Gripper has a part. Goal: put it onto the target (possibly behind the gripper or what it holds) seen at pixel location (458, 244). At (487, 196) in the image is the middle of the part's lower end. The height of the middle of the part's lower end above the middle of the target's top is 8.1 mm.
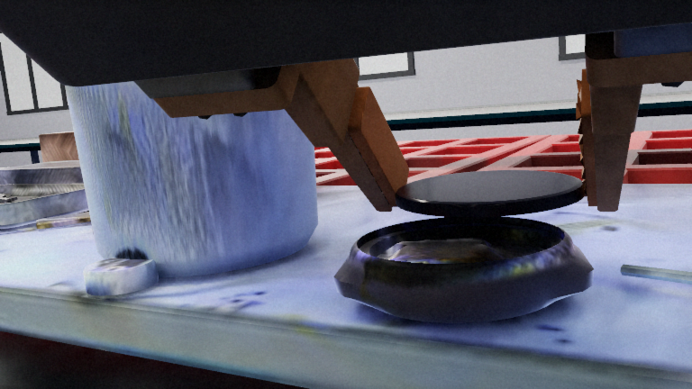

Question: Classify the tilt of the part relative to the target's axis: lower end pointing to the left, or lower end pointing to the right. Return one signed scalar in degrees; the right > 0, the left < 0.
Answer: 0
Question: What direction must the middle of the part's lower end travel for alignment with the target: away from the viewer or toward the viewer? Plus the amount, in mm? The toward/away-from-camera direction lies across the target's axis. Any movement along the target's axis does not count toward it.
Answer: toward, 15.3 mm
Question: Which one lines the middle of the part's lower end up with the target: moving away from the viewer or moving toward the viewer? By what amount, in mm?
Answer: toward, 15.3 mm
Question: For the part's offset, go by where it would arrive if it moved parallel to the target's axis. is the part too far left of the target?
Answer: no
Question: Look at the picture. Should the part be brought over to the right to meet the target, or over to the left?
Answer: left
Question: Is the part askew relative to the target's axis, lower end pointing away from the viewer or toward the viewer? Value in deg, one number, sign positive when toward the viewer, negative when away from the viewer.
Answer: -2
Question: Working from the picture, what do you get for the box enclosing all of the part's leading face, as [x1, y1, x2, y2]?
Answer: [395, 180, 584, 217]
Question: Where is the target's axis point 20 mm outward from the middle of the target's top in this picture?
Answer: (453, 156)
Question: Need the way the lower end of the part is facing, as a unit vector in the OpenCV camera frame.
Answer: [0.09, 0.98, 0.18]
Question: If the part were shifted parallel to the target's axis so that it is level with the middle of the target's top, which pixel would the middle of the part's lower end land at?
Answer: (488, 228)
